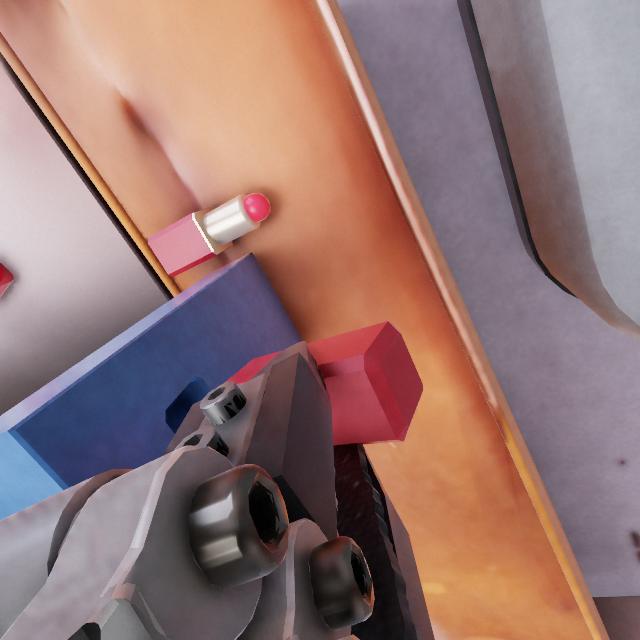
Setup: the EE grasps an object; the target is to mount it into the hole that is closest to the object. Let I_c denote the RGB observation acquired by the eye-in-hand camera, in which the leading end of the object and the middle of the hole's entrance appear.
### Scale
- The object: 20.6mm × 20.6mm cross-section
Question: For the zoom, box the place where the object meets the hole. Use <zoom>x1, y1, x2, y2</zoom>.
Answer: <zoom>120, 260, 500, 640</zoom>
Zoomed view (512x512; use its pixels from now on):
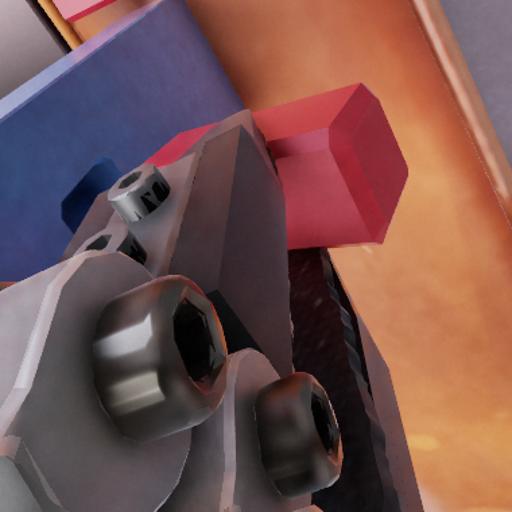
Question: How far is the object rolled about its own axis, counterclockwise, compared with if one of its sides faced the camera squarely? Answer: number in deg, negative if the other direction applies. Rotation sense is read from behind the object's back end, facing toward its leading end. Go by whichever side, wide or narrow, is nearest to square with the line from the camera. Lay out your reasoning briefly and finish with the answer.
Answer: Across its leading end, its midline runs from (157, 151) to (202, 233)
Square to the camera, that would run from (173, 145) to (187, 243)
So it's rolled about 27° counterclockwise
So: 27
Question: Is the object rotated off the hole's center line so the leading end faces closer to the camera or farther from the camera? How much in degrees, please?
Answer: 12 degrees farther
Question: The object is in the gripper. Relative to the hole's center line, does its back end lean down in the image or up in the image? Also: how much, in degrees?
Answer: 5 degrees down
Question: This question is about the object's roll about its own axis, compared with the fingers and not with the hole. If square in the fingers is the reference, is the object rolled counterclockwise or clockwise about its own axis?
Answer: Clockwise
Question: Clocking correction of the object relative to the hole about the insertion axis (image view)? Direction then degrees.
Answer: CCW 7 deg
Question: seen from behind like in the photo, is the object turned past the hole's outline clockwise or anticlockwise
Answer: clockwise
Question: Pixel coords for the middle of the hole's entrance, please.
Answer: (109, 214)
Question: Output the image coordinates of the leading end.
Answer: (180, 193)
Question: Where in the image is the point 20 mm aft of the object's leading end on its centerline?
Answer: (253, 180)
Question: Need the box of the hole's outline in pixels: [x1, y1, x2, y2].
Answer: [54, 151, 152, 285]
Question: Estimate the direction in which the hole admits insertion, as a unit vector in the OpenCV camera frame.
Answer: [-0.87, 0.34, 0.35]
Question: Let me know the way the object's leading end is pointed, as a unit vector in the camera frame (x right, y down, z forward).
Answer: [-0.79, 0.25, 0.56]
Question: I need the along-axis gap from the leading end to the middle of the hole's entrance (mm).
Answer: 20.2
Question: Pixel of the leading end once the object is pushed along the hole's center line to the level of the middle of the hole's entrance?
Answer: (107, 216)
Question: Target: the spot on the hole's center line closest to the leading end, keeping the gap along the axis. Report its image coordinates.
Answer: (181, 191)
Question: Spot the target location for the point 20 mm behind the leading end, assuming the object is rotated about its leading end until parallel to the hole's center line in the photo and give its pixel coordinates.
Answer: (262, 167)
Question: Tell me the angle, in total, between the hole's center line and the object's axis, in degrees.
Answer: 13
